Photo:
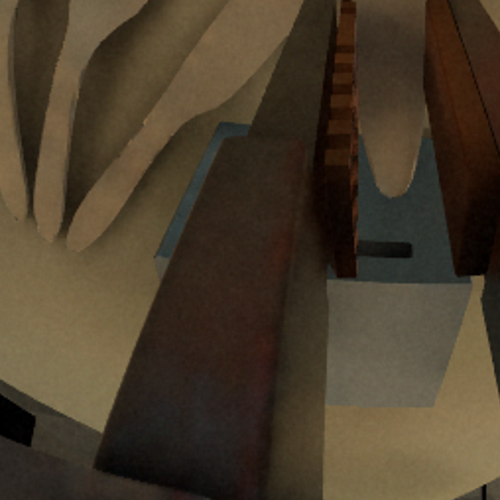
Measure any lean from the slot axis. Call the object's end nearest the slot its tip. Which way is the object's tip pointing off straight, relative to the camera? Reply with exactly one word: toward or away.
away

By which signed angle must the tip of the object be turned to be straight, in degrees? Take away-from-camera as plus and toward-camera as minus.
-7°

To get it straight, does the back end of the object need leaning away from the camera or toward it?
Away from the camera

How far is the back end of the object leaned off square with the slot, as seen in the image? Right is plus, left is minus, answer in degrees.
-6°

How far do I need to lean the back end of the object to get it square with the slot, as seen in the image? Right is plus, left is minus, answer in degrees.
6°

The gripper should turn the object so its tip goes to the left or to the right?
So the tip goes to the left.

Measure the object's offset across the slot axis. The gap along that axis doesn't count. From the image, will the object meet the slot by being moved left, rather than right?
Yes

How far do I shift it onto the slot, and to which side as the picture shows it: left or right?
1.4 mm to the left

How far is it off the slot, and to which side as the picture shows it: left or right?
1.4 mm to the right

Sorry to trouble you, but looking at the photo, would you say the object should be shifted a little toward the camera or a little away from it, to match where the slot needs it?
toward
